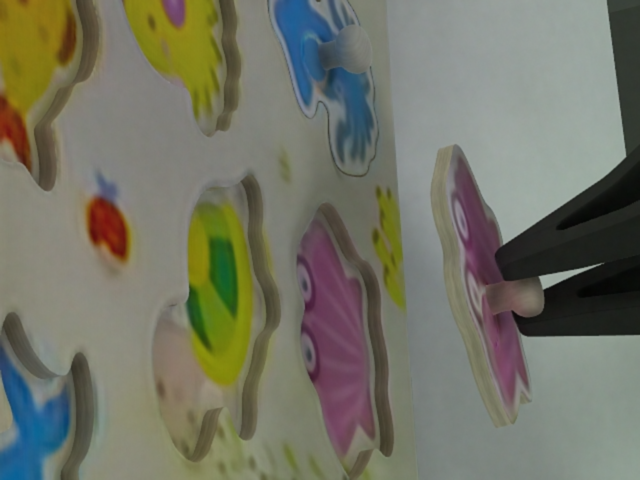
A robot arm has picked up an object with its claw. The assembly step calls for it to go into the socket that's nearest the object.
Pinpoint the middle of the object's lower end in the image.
[473, 289]
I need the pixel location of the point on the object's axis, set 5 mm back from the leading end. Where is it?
[494, 284]
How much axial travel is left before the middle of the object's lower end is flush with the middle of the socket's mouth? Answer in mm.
35.9 mm
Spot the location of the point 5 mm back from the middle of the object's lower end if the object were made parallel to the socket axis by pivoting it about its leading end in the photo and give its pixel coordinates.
[494, 285]
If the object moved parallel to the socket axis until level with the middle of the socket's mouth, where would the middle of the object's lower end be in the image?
[327, 319]
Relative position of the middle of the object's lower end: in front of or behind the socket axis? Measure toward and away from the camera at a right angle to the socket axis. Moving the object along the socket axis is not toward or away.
In front
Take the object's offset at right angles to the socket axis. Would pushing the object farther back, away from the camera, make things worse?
No
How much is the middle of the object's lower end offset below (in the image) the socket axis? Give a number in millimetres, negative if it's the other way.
-5.7
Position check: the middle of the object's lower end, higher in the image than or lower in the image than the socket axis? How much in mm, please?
Higher, 5.7 mm
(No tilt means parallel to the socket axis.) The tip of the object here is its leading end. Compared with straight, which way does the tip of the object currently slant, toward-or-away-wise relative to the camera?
Toward the camera
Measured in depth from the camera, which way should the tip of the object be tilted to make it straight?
Away from the camera
